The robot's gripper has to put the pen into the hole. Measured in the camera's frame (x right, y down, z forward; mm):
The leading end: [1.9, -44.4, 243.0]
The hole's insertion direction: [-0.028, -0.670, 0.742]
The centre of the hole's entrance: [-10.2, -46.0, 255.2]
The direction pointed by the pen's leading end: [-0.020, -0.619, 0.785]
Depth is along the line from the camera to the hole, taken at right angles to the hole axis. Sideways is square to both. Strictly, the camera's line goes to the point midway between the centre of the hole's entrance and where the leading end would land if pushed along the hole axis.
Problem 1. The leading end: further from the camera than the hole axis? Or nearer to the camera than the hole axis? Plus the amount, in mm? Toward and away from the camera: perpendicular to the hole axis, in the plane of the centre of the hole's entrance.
7 mm nearer
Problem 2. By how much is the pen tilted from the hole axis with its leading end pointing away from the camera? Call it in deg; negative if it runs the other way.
4
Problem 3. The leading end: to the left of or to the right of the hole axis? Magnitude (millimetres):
12 mm right
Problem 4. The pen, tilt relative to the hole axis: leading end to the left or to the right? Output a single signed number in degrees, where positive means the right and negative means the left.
0
